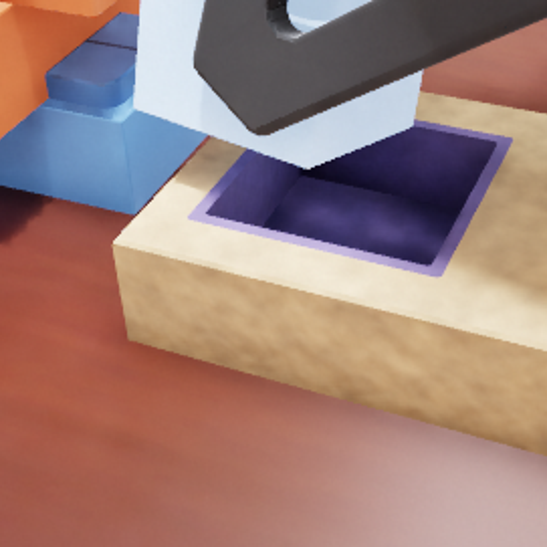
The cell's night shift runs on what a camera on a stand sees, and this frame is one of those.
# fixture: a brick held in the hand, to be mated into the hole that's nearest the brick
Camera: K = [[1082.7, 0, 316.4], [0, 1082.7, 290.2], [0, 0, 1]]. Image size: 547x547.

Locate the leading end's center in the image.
(277, 118)
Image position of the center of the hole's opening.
(357, 176)
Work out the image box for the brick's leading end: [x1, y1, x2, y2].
[131, 76, 413, 169]
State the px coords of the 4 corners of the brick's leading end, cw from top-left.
(131, 108), (253, 76), (413, 127), (308, 169)
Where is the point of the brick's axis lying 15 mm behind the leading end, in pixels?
(290, 21)
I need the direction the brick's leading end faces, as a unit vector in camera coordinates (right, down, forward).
[-0.14, 0.89, 0.43]
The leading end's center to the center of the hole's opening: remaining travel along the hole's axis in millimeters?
6.5 mm
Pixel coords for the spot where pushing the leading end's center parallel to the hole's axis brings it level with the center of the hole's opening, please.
(279, 154)
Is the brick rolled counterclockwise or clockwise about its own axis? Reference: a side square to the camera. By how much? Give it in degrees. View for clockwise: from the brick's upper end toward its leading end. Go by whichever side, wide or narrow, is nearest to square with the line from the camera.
Clockwise, 32°
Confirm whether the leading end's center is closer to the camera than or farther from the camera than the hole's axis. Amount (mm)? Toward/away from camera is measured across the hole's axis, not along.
Farther, 7.1 mm
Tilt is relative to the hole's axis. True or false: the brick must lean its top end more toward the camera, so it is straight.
True
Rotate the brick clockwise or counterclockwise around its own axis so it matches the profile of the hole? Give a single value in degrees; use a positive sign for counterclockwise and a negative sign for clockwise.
10
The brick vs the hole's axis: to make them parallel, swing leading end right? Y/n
Yes
